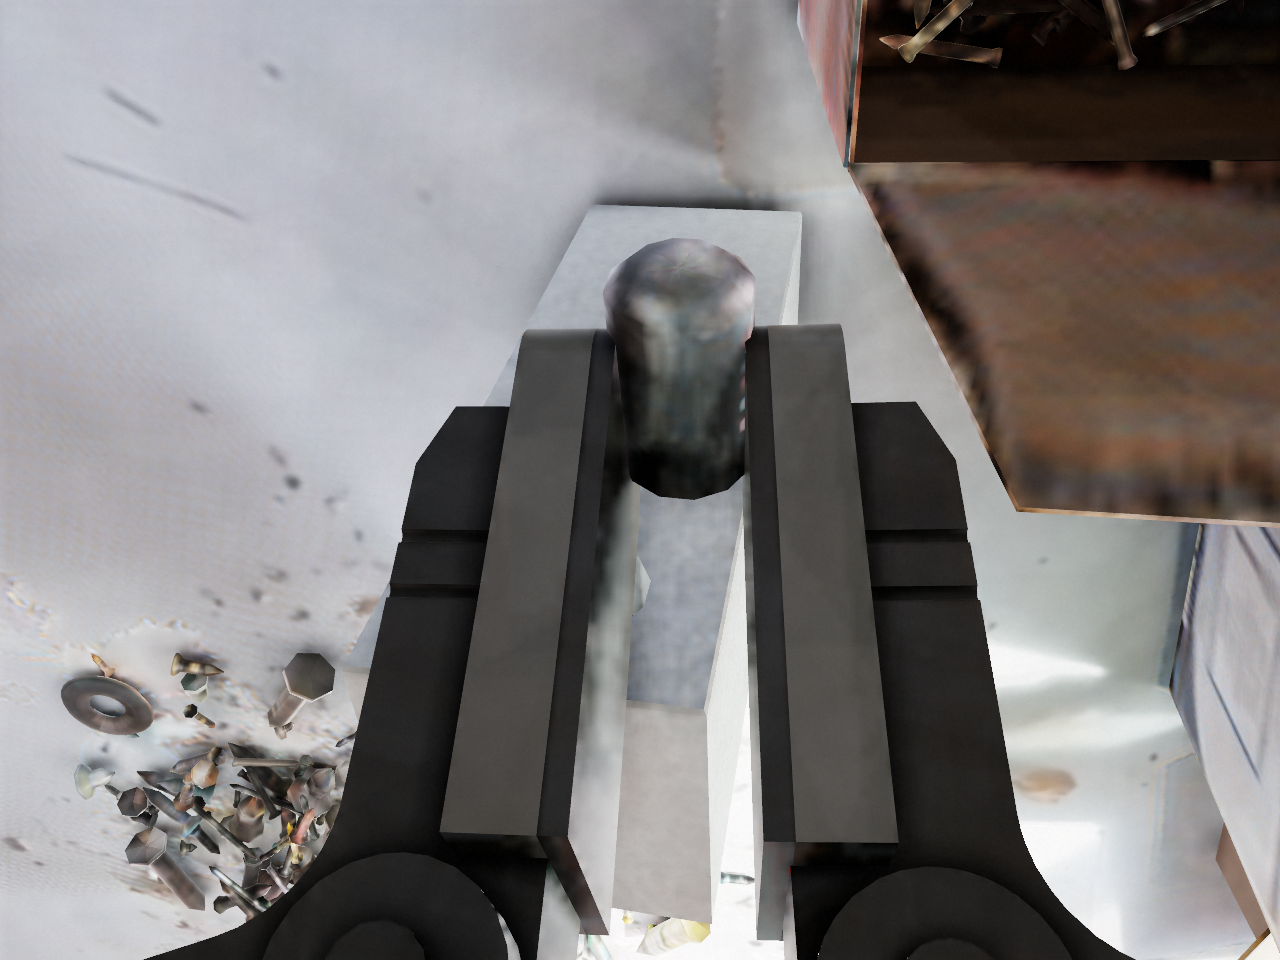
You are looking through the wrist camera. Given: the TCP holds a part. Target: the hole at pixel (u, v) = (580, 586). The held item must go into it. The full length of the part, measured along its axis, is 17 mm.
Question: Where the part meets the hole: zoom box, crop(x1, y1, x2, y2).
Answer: crop(350, 140, 990, 780)
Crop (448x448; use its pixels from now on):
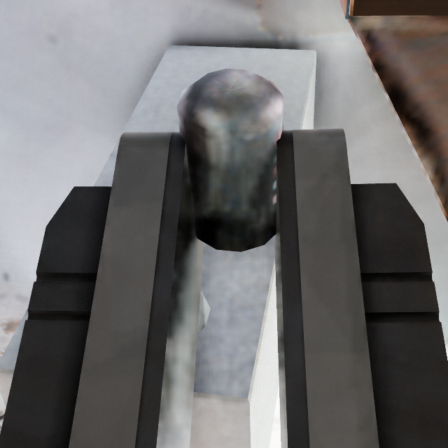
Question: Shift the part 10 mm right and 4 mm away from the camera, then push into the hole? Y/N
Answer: No. That move goes the wrong way. Tilt the part's tail end 7° away from the camera, pivoting on its leading end. Move the part 10 mm left and 4 mm away from the camera. Then push it straight in.
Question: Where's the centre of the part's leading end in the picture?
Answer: [236, 218]
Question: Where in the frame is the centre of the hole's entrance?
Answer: [161, 312]
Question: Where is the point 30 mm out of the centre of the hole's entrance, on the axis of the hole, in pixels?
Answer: [135, 106]
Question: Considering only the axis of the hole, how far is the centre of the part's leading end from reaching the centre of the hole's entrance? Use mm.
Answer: 17 mm
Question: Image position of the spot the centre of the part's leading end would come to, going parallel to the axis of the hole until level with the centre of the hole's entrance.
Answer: [239, 325]
